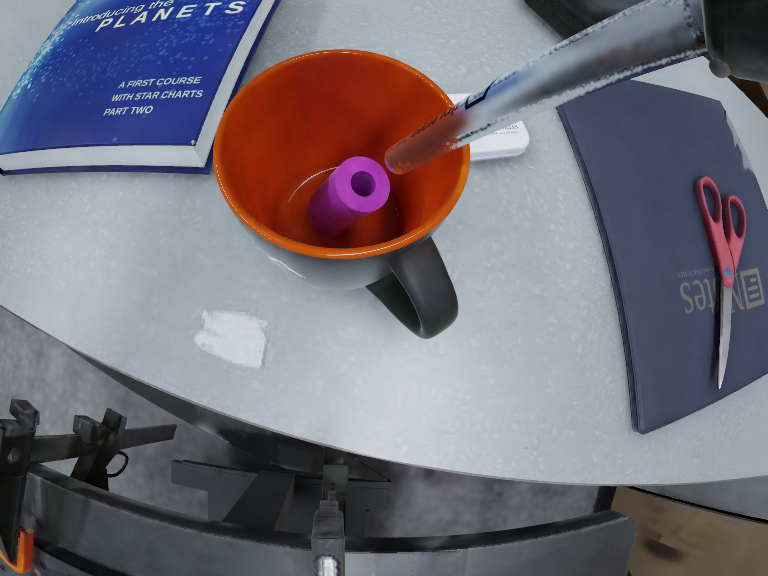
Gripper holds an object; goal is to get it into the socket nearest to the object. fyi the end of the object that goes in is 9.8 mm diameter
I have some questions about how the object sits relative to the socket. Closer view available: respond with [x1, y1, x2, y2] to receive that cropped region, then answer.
[300, 100, 460, 260]
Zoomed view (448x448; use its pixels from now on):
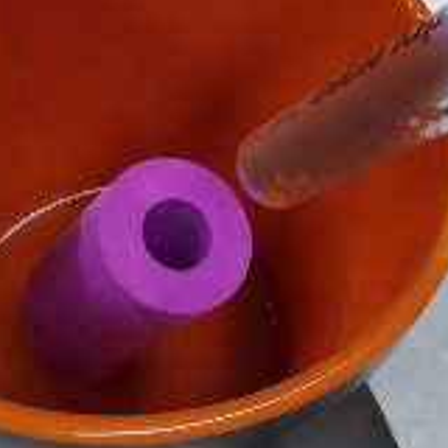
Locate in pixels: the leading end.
[272, 169]
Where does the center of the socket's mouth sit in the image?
[177, 234]
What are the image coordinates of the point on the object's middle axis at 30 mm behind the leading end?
[404, 94]
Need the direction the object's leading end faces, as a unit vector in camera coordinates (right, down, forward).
[-0.37, -0.07, 0.93]
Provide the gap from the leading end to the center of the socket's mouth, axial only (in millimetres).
28.0 mm
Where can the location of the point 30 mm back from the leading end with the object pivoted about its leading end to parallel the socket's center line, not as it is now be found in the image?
[420, 69]
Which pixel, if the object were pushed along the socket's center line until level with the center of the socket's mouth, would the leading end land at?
[181, 235]
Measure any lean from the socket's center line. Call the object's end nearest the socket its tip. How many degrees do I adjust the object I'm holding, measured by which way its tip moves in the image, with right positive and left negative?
-3°
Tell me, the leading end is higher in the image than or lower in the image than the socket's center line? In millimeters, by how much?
lower, 0.1 mm
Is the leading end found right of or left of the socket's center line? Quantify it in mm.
right, 0.6 mm
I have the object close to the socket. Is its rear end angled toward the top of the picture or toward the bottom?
Bottom
